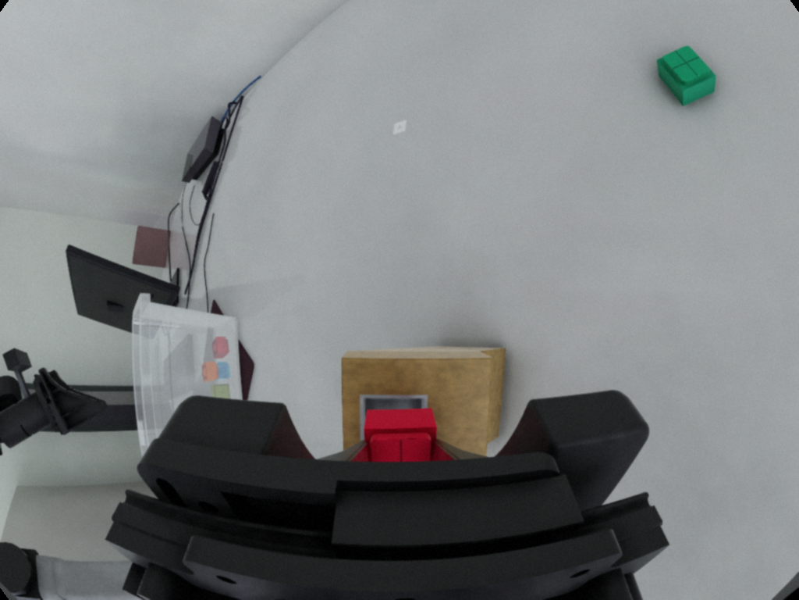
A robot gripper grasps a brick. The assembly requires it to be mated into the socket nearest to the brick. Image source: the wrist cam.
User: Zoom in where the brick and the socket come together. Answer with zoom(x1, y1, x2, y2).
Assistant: zoom(310, 350, 460, 500)
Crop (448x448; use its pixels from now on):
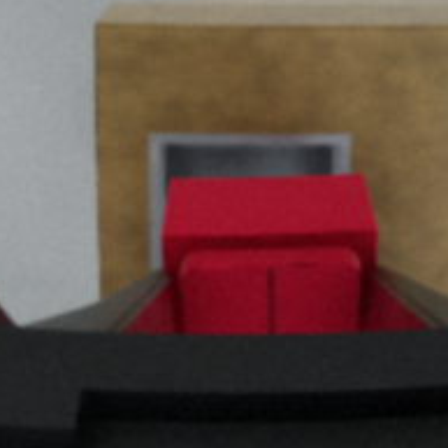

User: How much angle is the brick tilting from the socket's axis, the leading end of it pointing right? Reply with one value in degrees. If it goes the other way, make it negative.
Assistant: 1

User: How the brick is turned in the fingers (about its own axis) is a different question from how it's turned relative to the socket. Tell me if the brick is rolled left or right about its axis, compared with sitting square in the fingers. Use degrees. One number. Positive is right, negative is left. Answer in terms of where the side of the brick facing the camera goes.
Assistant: -1

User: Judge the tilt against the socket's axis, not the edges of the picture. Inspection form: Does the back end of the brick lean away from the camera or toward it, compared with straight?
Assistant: The back end leans 9° away from the camera.

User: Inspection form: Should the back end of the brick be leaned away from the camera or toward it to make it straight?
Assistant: The back end should be leaned 9° toward the camera.

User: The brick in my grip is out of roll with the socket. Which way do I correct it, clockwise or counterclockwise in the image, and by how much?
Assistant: Clockwise, by 2°.

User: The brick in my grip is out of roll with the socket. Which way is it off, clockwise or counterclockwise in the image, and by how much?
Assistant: Counterclockwise, by 2°.
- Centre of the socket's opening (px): (249, 228)
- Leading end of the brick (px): (268, 258)
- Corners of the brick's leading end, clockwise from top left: (169, 177), (363, 172), (360, 330), (179, 335)
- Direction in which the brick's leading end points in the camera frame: [-0.02, -0.14, 0.99]
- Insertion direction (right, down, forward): [-0.03, 0.01, 1.00]
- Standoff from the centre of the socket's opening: 1.51 cm
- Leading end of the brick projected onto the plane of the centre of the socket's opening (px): (266, 228)
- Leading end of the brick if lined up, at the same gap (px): (250, 259)
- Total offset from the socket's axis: 0.31 cm
